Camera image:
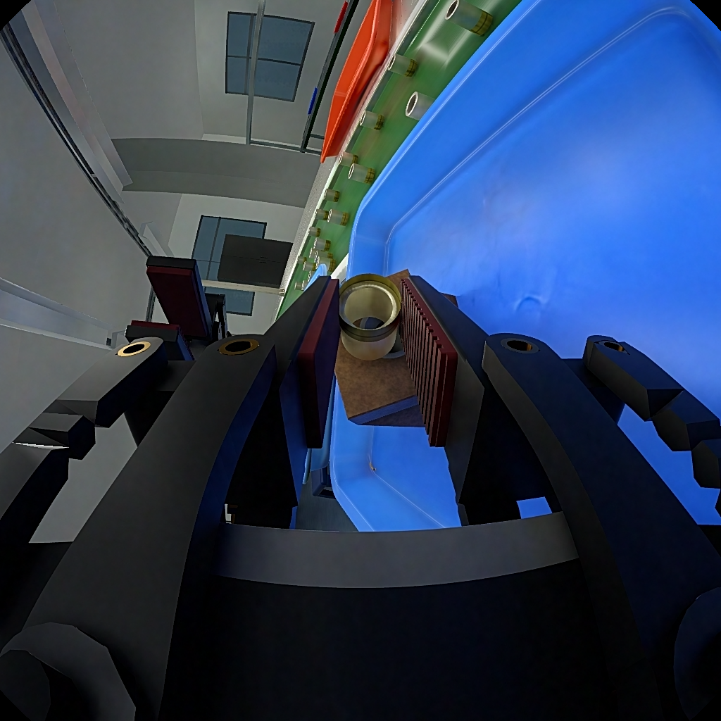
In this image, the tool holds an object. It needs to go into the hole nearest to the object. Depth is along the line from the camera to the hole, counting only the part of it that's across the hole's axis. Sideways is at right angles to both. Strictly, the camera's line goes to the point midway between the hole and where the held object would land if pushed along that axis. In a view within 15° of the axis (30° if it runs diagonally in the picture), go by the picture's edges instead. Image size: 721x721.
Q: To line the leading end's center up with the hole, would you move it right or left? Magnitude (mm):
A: 10 mm right
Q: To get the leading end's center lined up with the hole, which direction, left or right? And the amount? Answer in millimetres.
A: 10 mm right
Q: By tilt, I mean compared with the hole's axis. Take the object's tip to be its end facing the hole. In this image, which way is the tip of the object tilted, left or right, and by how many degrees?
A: Left, 12 degrees
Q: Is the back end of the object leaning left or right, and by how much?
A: Right, 12°
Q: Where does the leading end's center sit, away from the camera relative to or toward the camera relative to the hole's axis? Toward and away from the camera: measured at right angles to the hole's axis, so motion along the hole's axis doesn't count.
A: Toward
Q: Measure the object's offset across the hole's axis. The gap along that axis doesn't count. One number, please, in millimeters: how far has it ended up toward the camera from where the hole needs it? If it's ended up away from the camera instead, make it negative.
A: +2 mm
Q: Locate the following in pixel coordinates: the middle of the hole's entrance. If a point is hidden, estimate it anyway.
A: (390, 327)
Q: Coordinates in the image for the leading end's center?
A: (368, 335)
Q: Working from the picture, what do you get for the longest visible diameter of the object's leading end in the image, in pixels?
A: 54
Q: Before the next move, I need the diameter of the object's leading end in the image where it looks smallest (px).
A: 49
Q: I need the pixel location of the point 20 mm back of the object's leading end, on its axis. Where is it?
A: (368, 313)
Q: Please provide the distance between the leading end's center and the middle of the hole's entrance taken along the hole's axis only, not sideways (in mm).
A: 7
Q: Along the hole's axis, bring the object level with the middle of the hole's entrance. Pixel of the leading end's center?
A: (371, 340)
